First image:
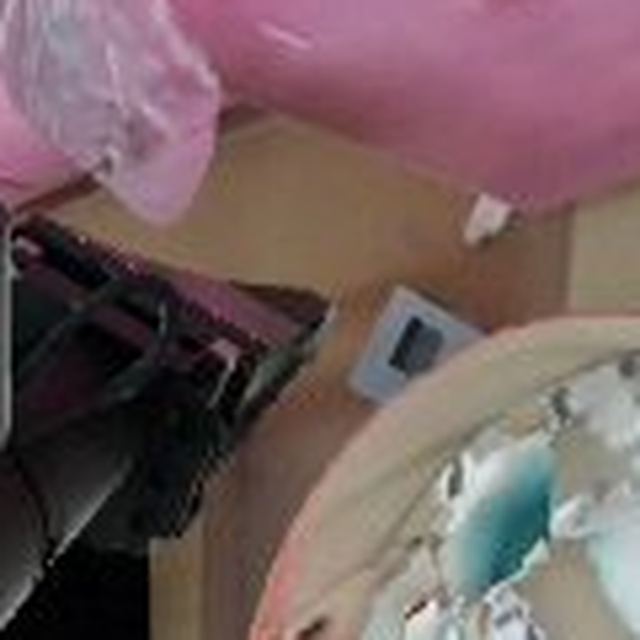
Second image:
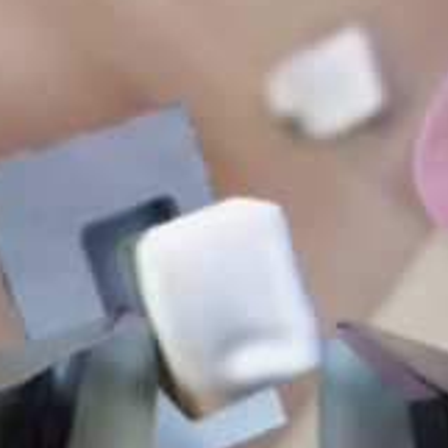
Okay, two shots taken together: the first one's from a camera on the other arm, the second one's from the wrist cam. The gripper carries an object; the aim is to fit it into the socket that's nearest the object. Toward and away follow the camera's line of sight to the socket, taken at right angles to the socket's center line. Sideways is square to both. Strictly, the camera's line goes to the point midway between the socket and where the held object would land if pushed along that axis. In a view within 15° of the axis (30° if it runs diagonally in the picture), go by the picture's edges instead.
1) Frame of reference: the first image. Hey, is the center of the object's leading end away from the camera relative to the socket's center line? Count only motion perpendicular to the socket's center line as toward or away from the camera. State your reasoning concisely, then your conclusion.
The first image: leading end at (308, 328), socket at (417, 350)
The second image: leading end at (204, 295), socket at (143, 266)
Let g be the gap along the axis, d the offset away from the first image's camera, and s the offset downward in the first image
s ≈ 2.1 mm
In the first image it looks 42.2 mm out along the axis: 0.68 g + 0.73 d = 42.2
In the second image it looks 9.1 mm out along the axis: 0.22 g - 0.82 d - 0.53 s = 9.1
Solving: g = 58.6 mm, d = 3.3 mm
=> yes
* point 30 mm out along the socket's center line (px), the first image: (367, 336)
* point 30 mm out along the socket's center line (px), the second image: (179, 283)
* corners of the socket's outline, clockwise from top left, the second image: (74, 227), (173, 192), (209, 303), (114, 339)
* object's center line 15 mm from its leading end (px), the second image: (235, 312)
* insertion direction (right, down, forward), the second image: [-0.25, -0.08, 0.96]
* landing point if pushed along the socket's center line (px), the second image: (126, 257)
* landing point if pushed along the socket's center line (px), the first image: (409, 353)
